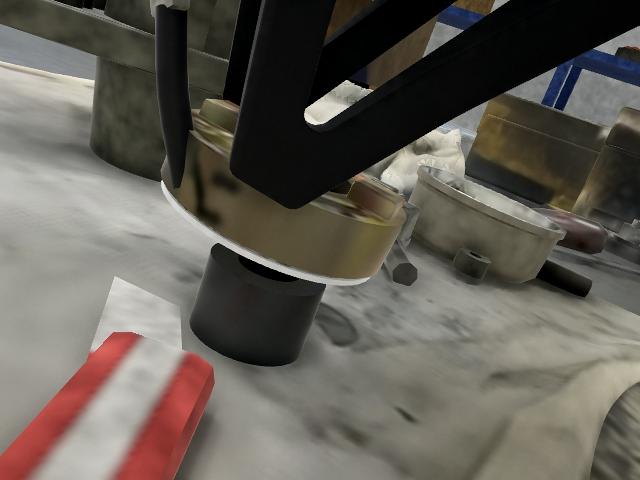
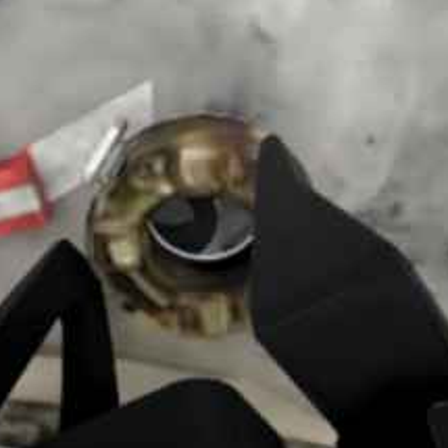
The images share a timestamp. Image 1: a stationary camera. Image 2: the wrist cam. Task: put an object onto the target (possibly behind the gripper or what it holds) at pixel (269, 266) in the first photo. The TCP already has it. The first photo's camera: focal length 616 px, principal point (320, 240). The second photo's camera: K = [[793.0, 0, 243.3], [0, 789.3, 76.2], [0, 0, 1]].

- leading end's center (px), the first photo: (271, 221)
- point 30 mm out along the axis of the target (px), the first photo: (314, 134)
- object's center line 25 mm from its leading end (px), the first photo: (317, 122)
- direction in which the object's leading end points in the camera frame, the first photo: [-0.43, 0.85, 0.31]
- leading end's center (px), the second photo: (204, 208)
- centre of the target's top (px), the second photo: (166, 218)
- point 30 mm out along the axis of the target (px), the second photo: (157, 281)
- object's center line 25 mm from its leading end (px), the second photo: (202, 271)
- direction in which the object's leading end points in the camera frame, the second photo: [-0.02, -0.39, 0.92]
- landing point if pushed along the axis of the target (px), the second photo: (205, 197)
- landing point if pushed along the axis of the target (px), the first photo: (262, 246)
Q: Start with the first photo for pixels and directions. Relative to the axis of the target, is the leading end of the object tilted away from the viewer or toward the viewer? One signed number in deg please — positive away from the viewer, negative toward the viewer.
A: 2
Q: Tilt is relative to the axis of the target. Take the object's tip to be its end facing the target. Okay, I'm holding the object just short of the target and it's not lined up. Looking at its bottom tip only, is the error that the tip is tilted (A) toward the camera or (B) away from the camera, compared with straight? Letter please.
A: B
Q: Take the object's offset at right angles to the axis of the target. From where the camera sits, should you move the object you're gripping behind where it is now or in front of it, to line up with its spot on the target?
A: In front
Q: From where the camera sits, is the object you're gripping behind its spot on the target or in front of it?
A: Behind
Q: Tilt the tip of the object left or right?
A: Right
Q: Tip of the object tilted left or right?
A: Left
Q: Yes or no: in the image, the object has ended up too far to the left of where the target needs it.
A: Yes
